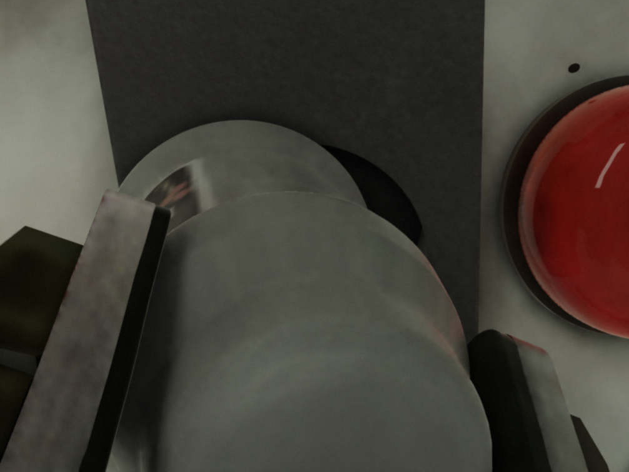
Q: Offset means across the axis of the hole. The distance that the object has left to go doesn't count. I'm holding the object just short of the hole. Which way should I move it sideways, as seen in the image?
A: Right.
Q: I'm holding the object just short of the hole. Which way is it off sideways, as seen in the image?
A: Left.
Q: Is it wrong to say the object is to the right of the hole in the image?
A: Yes
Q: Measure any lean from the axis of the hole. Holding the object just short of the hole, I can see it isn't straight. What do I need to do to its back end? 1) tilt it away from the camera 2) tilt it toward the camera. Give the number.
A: 1
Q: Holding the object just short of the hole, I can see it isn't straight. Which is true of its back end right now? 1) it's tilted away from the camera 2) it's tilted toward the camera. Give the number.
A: 2
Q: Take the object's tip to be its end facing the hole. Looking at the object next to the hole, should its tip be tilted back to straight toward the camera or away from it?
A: Its tip should be tilted back toward the camera.
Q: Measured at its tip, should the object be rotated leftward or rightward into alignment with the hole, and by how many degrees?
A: Rightward, 13.0°
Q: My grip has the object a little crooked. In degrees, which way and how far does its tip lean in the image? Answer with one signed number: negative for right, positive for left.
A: 13.0°
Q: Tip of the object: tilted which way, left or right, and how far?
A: 13.0° to the left
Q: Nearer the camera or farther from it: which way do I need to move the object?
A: Farther from it.
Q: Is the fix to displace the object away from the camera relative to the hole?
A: Yes
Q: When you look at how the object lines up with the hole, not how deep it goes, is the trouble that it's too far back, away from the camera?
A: No
